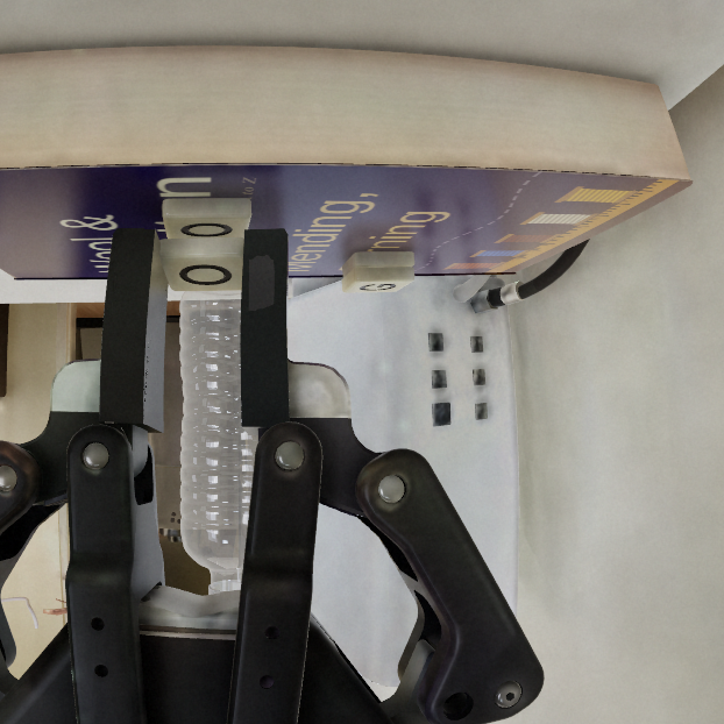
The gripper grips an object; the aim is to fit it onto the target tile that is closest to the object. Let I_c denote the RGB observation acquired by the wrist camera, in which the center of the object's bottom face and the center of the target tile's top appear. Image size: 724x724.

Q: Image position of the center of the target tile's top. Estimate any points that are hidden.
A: (206,230)
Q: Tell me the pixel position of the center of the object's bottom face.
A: (206,257)
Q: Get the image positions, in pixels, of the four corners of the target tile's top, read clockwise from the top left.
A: (161,217), (252,216), (246,241), (166,241)
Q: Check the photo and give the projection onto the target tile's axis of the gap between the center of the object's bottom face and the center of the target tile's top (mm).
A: 6.5 mm
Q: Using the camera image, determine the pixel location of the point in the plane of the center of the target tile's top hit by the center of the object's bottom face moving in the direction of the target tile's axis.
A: (206,229)
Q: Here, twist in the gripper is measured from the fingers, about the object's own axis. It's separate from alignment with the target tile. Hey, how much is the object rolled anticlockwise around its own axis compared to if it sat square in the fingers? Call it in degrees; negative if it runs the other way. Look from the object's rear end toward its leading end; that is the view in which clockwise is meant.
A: 2
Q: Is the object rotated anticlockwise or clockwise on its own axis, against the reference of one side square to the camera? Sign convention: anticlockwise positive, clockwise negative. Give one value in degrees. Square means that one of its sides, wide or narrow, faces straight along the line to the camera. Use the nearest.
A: 8
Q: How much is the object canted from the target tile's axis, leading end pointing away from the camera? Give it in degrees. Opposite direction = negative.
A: 12
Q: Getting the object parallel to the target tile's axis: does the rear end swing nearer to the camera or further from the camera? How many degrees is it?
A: further, 12°
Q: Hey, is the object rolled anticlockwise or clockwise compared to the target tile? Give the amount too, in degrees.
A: anticlockwise, 8°
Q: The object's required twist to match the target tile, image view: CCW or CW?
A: CW
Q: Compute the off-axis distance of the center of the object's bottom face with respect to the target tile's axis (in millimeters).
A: 0.2 mm
